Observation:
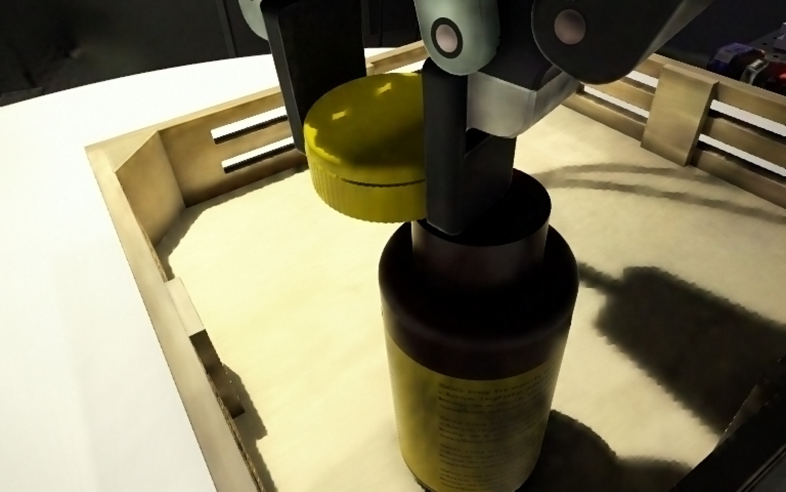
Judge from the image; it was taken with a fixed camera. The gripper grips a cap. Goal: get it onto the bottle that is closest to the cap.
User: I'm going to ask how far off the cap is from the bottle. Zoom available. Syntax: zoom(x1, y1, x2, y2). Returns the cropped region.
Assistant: zoom(180, 0, 670, 490)
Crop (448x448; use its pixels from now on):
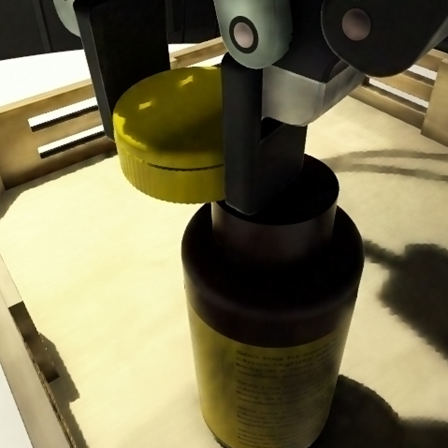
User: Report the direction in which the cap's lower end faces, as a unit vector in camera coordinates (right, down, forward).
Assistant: [0.07, 0.70, 0.71]
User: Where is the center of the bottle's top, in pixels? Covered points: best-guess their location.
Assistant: [273, 183]
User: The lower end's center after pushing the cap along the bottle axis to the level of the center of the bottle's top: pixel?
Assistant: [197, 167]
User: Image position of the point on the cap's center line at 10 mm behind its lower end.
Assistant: [193, 119]
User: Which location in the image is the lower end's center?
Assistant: [196, 152]
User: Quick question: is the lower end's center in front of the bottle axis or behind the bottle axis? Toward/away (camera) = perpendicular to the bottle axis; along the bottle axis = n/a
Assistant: behind
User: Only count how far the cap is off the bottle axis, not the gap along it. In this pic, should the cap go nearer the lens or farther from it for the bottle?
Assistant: Nearer
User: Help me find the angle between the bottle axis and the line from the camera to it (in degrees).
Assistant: 53.4
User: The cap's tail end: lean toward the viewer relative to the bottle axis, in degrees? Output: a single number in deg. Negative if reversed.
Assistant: 4.0
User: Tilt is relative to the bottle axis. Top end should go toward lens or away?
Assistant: away
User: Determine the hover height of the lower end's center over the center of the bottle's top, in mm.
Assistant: 4.7
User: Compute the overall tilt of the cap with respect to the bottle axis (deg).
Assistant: 4.0
